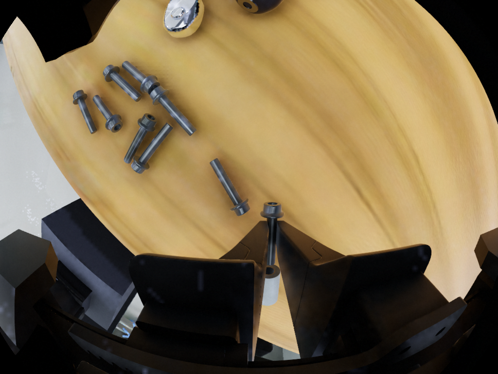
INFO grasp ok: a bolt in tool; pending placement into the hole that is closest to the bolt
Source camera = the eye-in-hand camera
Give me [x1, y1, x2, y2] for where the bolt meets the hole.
[220, 190, 320, 290]
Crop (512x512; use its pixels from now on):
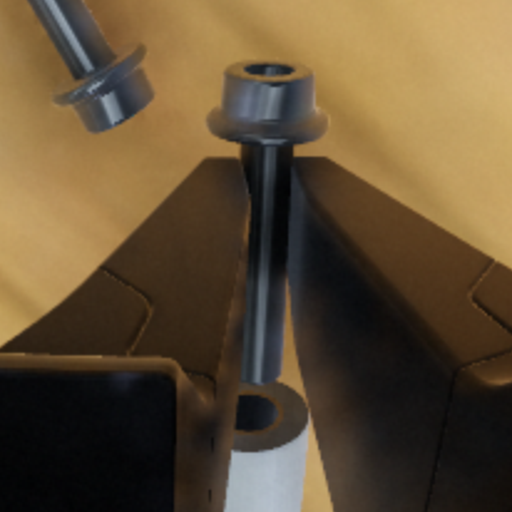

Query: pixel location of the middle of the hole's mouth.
(248, 412)

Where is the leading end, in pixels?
(256, 373)

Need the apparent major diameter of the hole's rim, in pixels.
59

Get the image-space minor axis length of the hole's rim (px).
37

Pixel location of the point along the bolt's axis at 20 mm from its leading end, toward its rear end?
(264, 216)

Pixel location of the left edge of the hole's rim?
(218, 411)

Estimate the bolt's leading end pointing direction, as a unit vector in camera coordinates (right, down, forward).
[0.00, 0.99, 0.17]

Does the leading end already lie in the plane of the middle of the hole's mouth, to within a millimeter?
No

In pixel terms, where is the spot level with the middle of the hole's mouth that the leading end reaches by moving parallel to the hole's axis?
(255, 404)

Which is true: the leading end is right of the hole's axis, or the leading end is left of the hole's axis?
Right

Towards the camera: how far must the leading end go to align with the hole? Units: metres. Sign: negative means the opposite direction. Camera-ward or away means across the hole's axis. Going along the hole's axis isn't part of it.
0.0015

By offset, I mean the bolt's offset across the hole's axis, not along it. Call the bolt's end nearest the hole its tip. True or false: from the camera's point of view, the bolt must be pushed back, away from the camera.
False

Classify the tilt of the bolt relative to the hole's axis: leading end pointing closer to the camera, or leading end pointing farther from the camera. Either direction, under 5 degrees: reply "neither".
Closer

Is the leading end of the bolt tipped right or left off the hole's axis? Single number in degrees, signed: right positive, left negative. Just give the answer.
-0.2
